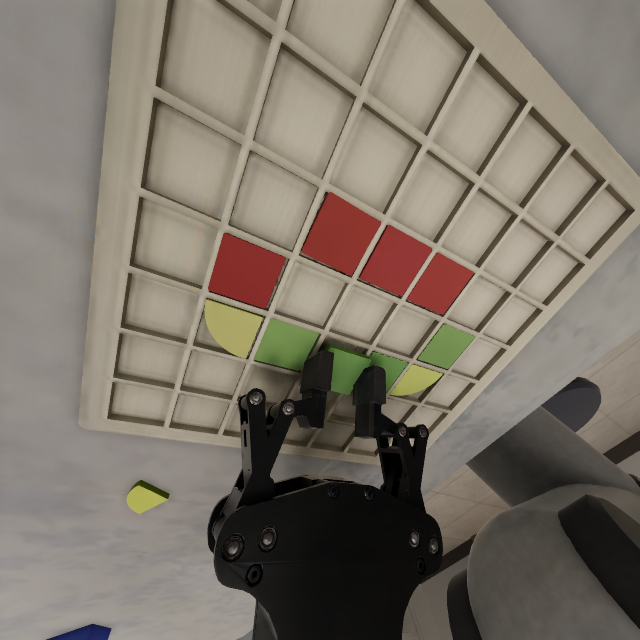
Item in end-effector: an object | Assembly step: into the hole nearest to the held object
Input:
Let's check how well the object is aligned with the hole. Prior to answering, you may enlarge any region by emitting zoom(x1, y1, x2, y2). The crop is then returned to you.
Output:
zoom(270, 320, 390, 440)
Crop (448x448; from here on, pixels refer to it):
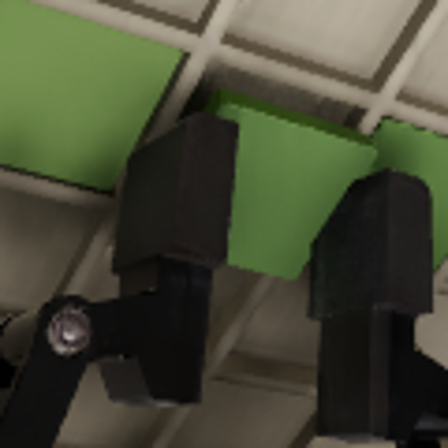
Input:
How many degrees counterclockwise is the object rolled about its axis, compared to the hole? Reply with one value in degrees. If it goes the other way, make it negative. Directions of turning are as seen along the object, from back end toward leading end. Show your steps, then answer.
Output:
Across its leading end, its midline runs from (176, 159) to (328, 201)
Matched to the hole, that would run from (176, 159) to (329, 201)
So it's rolled about 0°
Answer: 0
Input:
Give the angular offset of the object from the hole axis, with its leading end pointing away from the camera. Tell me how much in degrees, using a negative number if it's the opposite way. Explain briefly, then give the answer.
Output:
Leading end at (255, 181)
10 mm back along its center line: (272, 228)
If it were straight, that would be at (272, 229)
The difference has a component of 0.6 px toward the camera
At about 5.34 px/mm, that's 0.6 / 5.34 = 0.1 mm
Its back end leans asin(0.1 / 10) = 1° that way, so its leading end points away from the camera
Answer: 1
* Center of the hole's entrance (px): (249, 156)
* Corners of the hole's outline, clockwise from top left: (209, 58), (369, 109), (284, 241), (130, 202)
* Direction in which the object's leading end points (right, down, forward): [-0.17, -0.47, 0.87]
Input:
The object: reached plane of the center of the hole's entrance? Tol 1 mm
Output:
No
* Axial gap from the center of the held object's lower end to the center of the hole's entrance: 3.5 mm
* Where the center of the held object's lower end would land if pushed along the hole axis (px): (249, 165)
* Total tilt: 1°
